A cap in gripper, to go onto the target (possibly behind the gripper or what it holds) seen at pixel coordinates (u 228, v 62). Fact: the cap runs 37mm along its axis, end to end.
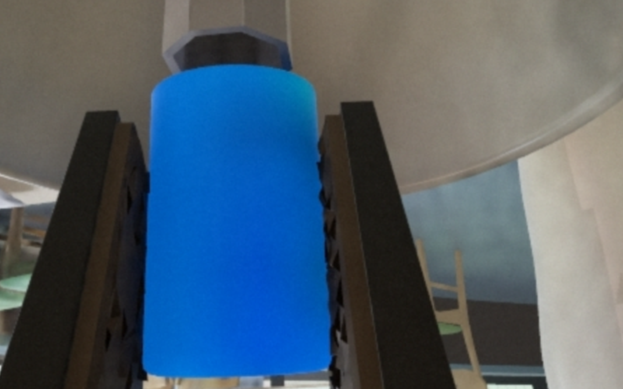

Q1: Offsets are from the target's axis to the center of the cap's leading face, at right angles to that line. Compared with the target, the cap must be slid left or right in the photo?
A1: Left

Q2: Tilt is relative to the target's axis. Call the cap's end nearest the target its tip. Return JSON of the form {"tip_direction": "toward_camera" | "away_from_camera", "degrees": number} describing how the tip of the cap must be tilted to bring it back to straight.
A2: {"tip_direction": "away_from_camera", "degrees": 7}

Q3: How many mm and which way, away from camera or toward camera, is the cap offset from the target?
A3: 4.9 mm away from the camera.

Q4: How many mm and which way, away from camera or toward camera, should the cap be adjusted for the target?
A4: 4.9 mm toward the camera.
